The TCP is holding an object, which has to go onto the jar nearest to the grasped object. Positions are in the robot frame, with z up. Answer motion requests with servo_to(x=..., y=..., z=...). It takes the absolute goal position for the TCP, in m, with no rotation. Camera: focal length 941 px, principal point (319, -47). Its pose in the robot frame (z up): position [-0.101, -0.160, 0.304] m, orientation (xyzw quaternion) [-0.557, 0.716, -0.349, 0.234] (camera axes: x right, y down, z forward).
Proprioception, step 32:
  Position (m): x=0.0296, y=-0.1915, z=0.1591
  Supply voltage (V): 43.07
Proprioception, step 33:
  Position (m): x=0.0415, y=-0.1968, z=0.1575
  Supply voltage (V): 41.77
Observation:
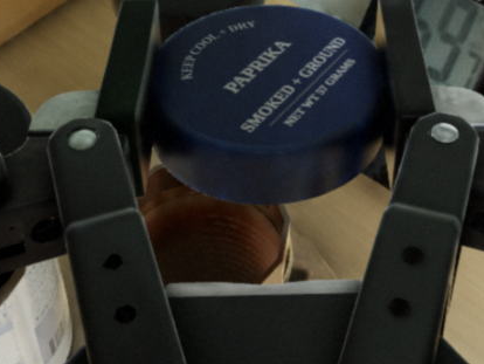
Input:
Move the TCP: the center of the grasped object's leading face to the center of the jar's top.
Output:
servo_to(x=0.0470, y=-0.1821, z=0.1147)
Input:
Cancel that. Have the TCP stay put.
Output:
servo_to(x=0.0415, y=-0.1968, z=0.1575)
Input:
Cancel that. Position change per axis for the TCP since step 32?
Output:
x=0.0119, y=-0.0053, z=-0.0016
